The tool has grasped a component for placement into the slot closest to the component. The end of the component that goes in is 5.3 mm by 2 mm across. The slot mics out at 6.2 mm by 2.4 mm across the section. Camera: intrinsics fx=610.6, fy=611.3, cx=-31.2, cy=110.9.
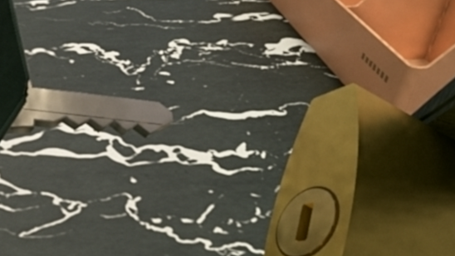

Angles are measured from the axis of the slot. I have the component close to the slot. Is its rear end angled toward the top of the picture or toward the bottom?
Bottom
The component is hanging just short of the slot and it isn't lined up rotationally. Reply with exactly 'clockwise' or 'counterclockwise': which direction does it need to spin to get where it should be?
clockwise
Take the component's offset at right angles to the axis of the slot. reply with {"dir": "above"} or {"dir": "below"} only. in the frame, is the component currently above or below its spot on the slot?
{"dir": "above"}
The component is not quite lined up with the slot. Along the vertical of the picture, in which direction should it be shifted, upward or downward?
Downward
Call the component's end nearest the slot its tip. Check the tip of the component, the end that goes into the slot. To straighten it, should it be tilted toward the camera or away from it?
Toward the camera
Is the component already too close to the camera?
Yes
